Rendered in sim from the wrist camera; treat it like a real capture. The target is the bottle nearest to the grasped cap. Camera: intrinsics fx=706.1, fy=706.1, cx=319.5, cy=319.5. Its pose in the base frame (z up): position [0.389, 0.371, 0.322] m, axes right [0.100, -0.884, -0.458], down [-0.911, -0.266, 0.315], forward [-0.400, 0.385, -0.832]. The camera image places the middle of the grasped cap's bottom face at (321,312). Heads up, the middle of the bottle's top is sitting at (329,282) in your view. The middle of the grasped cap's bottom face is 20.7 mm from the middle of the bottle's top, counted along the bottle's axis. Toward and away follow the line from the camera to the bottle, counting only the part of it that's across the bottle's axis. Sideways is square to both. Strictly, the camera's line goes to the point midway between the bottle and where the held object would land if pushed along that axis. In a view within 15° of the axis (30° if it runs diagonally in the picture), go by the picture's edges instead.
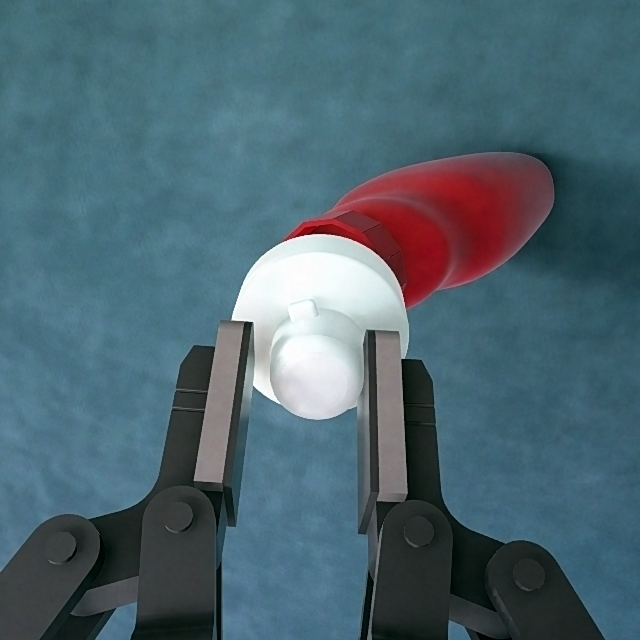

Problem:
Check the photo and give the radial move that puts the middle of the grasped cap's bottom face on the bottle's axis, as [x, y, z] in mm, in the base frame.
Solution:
[0.1, 8.2, 0.0]
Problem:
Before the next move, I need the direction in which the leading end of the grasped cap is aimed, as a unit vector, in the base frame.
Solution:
[0.02, 0.44, -0.90]
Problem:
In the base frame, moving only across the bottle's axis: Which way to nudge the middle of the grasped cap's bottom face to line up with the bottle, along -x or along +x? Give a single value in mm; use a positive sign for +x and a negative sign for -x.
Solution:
0.1
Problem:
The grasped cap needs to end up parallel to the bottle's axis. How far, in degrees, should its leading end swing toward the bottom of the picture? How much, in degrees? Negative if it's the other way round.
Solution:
19
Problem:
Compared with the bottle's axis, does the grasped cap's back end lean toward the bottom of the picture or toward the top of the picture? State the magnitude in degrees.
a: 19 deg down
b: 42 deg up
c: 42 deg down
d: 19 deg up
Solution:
a
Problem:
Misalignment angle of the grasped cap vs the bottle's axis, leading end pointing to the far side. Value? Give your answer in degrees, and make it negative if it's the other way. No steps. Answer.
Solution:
18
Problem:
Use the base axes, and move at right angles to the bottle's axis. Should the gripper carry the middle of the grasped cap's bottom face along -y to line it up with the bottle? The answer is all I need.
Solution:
No
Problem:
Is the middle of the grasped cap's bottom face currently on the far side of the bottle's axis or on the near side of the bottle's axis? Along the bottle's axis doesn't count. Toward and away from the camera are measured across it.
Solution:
Near side
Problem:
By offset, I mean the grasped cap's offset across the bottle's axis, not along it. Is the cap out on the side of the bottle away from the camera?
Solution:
No
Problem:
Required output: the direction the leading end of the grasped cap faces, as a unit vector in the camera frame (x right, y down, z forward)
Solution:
[0.03, -0.42, 0.91]
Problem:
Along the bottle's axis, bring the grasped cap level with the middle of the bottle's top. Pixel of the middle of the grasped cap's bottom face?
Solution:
(355,290)
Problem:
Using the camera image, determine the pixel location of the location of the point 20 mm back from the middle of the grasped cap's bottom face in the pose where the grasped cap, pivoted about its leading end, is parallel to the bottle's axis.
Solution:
(281,339)
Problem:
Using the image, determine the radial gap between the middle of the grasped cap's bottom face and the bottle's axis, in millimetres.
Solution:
8.2
